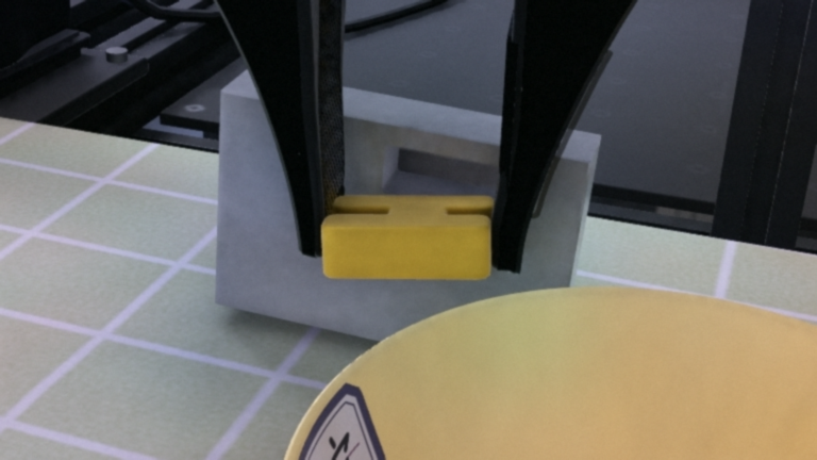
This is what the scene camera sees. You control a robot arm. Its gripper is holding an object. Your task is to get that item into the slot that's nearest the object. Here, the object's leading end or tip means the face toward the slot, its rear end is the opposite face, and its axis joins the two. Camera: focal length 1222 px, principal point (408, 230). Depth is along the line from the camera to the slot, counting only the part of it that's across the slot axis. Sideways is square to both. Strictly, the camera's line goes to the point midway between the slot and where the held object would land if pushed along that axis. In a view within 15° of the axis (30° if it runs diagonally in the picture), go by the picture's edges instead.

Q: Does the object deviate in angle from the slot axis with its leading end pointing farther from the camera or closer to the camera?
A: farther
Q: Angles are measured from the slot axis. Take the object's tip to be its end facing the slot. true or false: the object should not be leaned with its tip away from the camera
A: true
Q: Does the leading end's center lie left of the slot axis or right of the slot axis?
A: left
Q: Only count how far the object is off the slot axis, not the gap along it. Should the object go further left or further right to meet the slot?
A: right
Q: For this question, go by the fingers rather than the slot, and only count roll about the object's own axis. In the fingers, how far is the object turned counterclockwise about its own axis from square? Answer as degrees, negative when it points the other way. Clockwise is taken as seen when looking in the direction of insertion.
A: 4
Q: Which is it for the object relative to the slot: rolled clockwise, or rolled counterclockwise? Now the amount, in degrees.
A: counterclockwise, 8°
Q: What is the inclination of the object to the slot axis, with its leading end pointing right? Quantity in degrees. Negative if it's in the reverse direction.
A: -5
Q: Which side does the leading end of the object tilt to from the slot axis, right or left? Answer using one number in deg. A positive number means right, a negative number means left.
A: -5
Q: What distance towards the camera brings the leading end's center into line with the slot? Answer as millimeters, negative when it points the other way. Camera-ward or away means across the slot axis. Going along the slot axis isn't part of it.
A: 4.5
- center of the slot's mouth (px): (458, 183)
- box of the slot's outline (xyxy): [381, 144, 538, 222]
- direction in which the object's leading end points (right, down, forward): [0.10, -0.31, 0.94]
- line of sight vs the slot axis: 26°
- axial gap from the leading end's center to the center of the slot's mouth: 16.1 mm
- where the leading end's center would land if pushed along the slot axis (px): (433, 189)
